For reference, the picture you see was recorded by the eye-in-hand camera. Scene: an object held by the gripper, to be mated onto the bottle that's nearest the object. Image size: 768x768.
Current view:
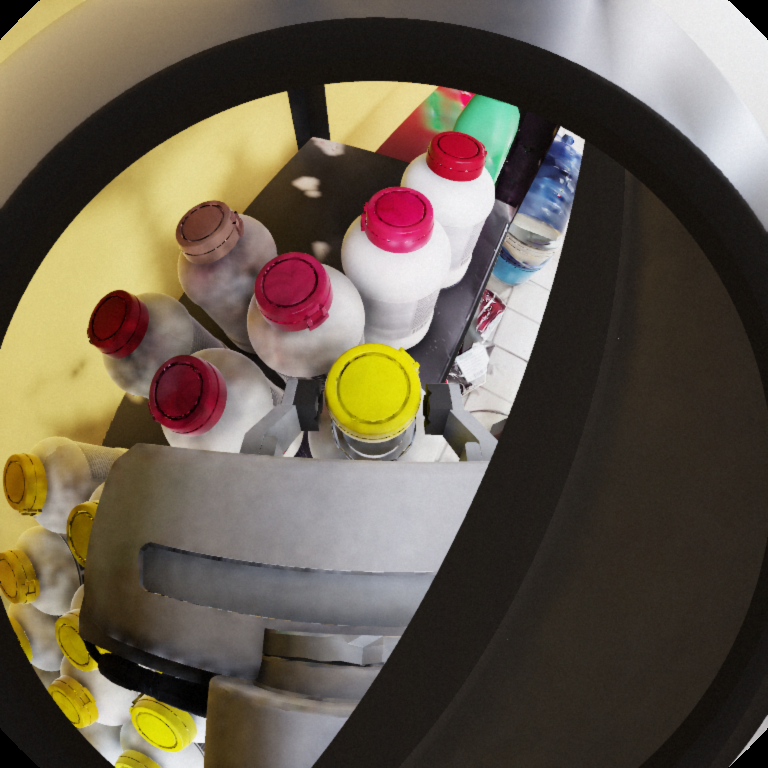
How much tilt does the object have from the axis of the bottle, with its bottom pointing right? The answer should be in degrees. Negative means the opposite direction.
-1
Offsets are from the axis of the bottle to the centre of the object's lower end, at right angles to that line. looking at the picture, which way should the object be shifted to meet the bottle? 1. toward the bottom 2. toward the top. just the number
1
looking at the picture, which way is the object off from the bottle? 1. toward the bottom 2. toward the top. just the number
2
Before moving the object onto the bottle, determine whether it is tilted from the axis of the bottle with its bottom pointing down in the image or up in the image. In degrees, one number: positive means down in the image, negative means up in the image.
0
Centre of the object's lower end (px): x=374, y=394
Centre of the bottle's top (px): x=373, y=422
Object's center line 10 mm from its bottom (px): x=374, y=389
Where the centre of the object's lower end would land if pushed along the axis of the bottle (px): x=374, y=395
